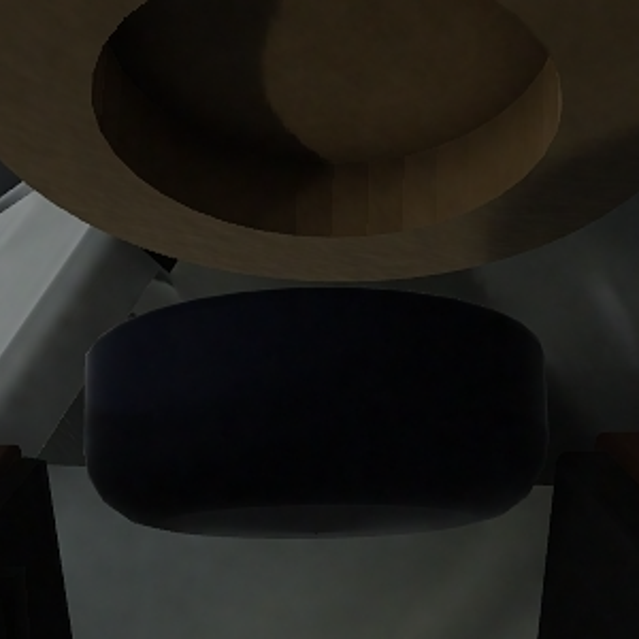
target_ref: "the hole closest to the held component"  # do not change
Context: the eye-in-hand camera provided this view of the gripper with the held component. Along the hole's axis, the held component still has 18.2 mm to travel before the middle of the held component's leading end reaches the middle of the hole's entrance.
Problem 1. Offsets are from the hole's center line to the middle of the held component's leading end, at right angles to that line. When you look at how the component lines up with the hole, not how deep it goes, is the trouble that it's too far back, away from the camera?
Yes
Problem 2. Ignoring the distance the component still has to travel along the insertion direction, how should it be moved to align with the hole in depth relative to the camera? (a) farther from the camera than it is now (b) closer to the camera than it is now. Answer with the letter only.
b
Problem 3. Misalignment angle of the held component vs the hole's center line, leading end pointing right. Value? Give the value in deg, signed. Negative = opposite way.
-3
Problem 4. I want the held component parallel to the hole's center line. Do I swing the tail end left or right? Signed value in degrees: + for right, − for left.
-3
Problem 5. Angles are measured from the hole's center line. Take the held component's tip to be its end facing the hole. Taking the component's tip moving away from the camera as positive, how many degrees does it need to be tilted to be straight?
3°
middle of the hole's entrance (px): (324, 130)
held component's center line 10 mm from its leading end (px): (315, 493)
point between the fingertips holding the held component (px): (311, 616)
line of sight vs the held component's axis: 74°
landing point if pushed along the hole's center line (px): (322, 144)
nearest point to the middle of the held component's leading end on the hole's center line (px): (315, 355)
